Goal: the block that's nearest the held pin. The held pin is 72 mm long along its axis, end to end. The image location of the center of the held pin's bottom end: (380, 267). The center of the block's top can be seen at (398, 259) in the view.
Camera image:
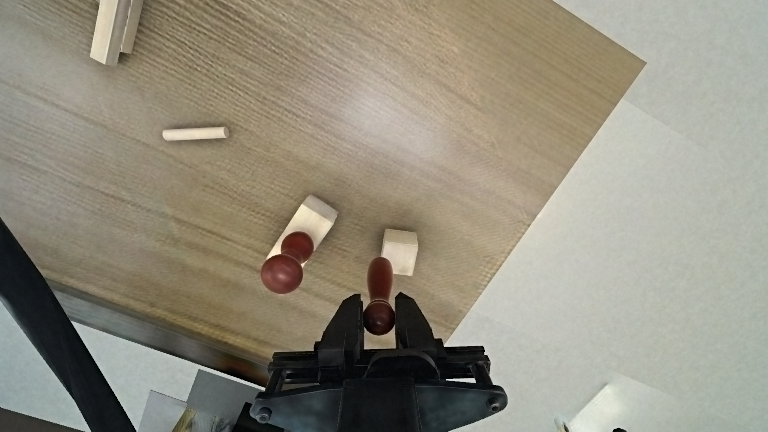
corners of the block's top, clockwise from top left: (384, 241), (418, 246), (412, 276), (379, 272)
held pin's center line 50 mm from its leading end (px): (379, 304)
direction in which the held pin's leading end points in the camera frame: [0.00, -0.29, 0.96]
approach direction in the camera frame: [-0.01, -0.35, 0.94]
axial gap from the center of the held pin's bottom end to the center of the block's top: 23.3 mm
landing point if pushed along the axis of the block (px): (380, 253)

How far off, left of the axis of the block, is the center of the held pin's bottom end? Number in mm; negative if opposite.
15.1

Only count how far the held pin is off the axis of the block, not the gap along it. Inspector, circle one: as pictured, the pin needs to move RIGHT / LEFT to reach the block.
Right

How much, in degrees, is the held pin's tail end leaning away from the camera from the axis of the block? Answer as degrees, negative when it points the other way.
-3

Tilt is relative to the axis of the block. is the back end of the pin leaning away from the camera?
no

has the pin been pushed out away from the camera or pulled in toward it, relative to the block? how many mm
pulled in toward the camera, 6.9 mm

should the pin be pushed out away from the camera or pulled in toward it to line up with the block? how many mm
pushed out away from the camera, 6.9 mm

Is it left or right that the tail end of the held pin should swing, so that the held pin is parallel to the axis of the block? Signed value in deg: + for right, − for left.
0
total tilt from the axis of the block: 3 deg
